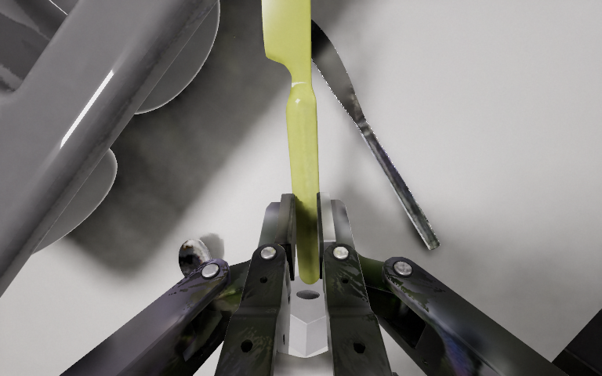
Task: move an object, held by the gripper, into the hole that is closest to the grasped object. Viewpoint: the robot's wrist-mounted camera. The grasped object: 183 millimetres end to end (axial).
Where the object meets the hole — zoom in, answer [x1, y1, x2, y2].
[250, 210, 400, 360]
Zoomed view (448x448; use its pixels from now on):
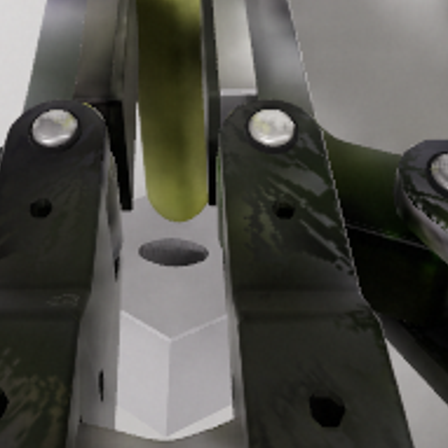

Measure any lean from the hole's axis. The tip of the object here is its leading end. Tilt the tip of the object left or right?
Left

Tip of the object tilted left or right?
Right

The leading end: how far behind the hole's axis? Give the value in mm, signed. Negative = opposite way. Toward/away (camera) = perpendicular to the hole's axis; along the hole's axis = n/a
-9.3

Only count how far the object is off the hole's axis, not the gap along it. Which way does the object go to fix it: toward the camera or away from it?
Away from the camera, 9.3 mm.

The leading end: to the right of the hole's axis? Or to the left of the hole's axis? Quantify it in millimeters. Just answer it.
0.8 mm right

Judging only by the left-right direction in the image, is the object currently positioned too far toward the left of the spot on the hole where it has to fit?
No

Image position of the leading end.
(179, 210)

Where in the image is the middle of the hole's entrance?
(173, 252)

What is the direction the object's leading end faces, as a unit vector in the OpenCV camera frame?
[0.05, 0.92, 0.39]

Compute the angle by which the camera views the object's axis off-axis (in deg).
45

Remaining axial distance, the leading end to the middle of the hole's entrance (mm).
20.1 mm

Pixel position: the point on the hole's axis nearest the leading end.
(176, 179)

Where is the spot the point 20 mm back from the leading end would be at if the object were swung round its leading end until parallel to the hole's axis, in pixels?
(183, 126)

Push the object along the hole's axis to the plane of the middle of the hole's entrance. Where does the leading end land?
(175, 286)
